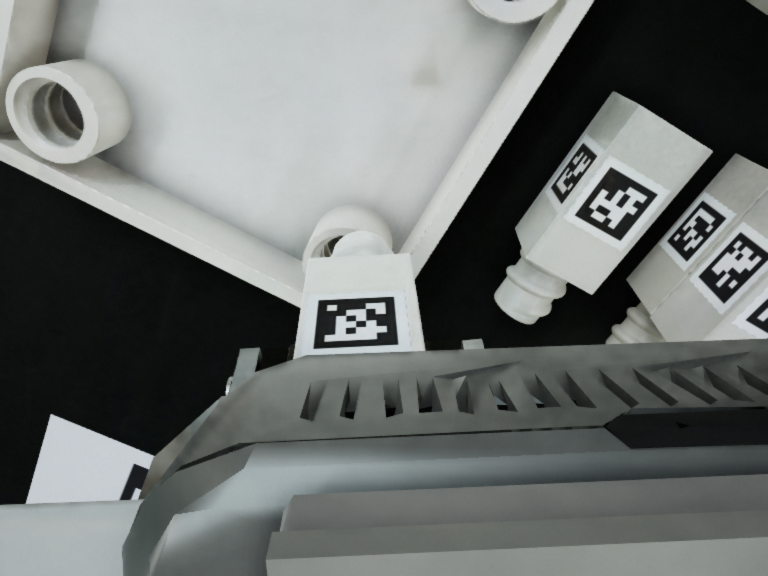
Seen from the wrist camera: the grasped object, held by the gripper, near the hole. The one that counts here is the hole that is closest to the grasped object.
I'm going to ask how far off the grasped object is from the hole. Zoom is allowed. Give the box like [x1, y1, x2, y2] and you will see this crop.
[210, 170, 500, 460]
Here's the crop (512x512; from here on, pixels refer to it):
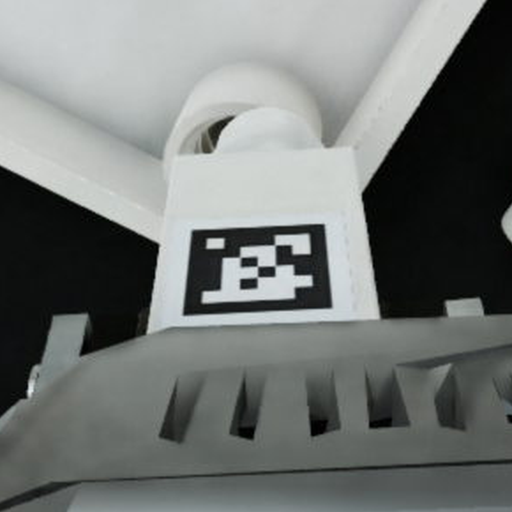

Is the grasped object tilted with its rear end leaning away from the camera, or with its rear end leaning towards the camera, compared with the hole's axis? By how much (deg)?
4 degrees away

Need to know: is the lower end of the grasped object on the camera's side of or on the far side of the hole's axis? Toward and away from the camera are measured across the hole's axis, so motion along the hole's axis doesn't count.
camera's side

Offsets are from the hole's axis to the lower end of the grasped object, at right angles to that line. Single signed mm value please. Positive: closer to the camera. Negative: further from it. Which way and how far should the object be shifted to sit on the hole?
-11.7

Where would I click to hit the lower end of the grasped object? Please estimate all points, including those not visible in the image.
(267, 150)

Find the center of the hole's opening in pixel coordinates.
(234, 167)

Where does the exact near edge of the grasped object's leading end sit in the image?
(281, 106)

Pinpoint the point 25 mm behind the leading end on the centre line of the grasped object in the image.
(268, 222)

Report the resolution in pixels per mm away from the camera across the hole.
4.2

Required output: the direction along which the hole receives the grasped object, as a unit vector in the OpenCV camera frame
[0.07, -0.46, 0.88]

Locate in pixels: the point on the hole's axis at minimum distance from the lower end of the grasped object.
(226, 193)

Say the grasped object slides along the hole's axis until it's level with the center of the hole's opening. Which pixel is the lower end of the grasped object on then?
(274, 126)
